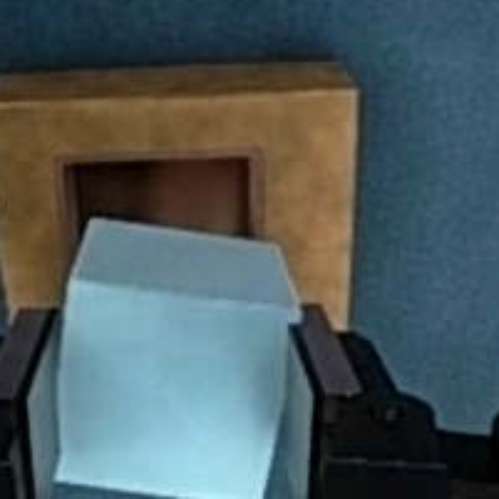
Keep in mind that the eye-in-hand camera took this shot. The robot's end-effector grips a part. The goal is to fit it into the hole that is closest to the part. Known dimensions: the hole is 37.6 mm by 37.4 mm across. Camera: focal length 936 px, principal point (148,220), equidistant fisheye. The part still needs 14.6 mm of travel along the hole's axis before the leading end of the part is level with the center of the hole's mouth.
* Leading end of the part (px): (171,317)
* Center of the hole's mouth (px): (162,245)
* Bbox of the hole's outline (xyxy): [61, 155, 255, 326]
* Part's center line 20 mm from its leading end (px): (170,359)
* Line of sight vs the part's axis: 20.9°
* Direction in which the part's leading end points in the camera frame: [0.03, -0.26, 0.97]
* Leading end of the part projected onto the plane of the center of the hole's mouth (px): (171,280)
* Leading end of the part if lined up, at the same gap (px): (162,280)
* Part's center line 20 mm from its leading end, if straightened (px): (171,377)
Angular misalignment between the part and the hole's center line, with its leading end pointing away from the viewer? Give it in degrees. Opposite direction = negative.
10.7
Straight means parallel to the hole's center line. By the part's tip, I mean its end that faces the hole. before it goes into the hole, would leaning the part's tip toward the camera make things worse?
no
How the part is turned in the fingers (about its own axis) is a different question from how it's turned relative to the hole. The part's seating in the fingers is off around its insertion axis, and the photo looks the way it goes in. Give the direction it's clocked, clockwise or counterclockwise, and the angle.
clockwise, 9.2°
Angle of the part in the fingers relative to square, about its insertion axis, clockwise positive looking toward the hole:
+9.2°
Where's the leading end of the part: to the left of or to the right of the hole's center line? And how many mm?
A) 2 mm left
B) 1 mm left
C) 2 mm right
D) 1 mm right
C
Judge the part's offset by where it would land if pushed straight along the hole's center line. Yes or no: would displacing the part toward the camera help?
Yes
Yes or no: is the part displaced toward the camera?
No
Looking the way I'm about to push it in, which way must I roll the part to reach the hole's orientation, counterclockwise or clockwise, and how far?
Counterclockwise, 10.5°.
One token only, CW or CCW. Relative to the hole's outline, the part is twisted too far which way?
CW
